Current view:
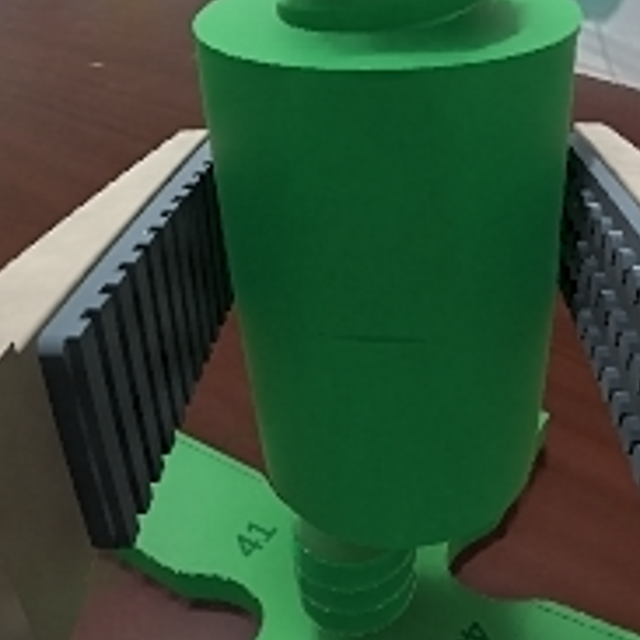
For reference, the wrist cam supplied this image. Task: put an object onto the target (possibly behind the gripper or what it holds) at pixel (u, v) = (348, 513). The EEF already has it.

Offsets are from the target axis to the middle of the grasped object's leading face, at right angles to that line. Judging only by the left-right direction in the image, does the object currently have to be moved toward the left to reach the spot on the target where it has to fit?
Yes
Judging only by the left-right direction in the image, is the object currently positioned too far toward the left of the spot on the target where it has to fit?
No
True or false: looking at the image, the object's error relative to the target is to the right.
True
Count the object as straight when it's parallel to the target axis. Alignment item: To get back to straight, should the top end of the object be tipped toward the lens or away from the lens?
The top end should be tipped 2° toward the lens.
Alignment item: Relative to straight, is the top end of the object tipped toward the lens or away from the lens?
The top end is tipped 2° away from the lens.
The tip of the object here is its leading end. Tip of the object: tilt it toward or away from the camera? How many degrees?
Away, 2°
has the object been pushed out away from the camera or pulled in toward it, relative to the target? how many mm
pulled in toward the camera, 2.7 mm
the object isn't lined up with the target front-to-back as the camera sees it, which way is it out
forward, toward the camera
